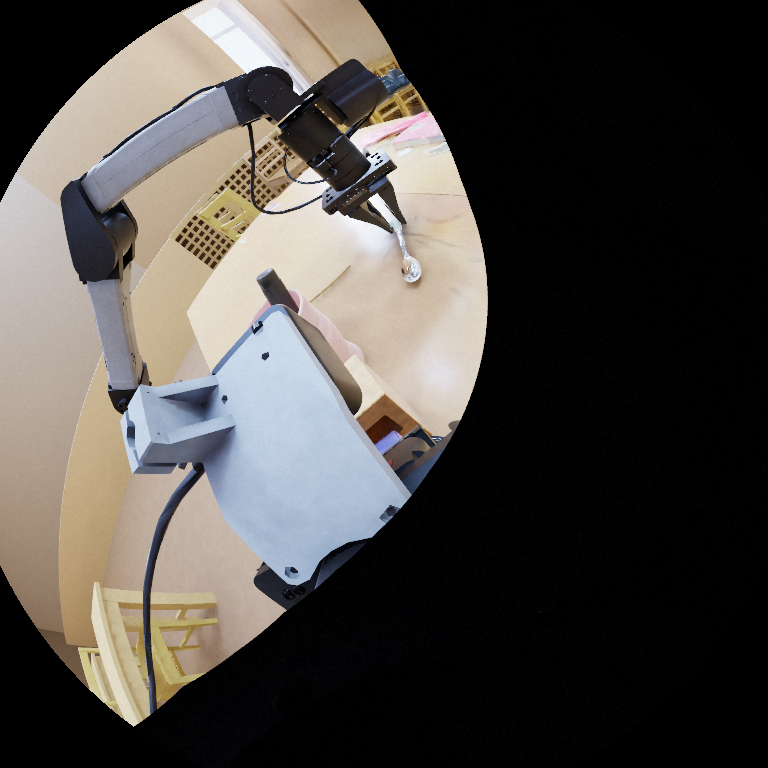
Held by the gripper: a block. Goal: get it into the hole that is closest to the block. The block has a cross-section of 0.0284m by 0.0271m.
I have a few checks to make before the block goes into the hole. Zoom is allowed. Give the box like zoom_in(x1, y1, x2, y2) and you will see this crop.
zoom_in(320, 390, 430, 500)
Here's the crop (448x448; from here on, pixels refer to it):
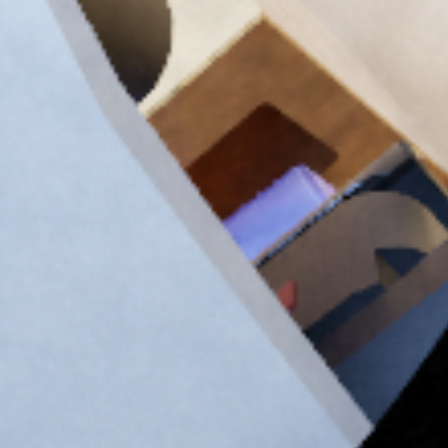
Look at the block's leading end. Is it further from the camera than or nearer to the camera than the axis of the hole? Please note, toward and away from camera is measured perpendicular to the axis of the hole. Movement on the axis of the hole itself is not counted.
Further
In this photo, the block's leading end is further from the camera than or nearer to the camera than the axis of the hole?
Further
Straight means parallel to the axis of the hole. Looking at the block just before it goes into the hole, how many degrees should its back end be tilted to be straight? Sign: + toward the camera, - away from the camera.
+4°
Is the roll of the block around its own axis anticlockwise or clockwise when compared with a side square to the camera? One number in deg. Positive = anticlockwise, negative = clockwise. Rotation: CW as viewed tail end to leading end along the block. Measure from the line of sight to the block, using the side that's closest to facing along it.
+11
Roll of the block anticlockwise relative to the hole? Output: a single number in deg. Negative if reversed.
-3
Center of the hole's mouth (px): [240, 185]
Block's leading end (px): [263, 231]
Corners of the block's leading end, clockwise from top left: [161, 262], [300, 159], [355, 202], [232, 293]
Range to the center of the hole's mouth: 19.4 cm
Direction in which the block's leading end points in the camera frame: [-0.49, -0.68, 0.54]
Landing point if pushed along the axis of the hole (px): [244, 202]
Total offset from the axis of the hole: 5.7 mm
